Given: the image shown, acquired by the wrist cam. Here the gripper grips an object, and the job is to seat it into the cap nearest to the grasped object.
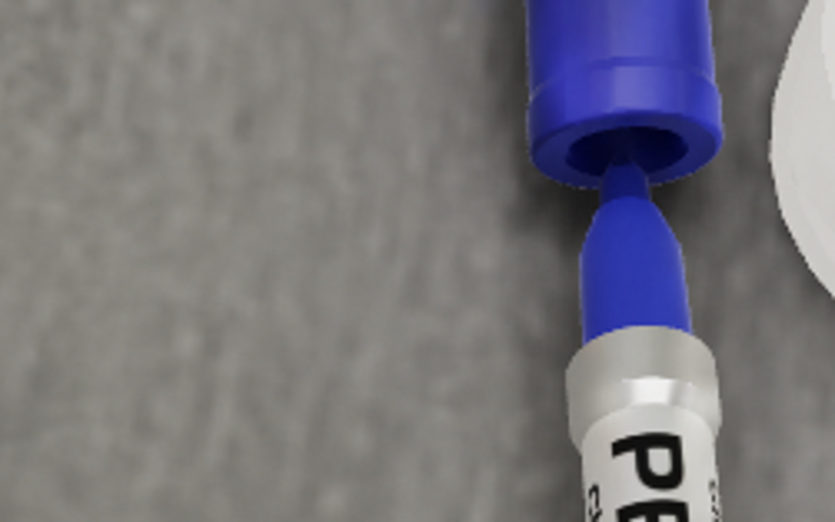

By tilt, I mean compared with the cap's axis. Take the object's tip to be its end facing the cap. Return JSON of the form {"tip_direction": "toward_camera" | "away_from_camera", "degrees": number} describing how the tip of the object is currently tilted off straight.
{"tip_direction": "away_from_camera", "degrees": 20}
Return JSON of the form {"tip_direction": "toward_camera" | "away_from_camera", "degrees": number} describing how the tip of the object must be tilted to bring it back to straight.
{"tip_direction": "toward_camera", "degrees": 20}
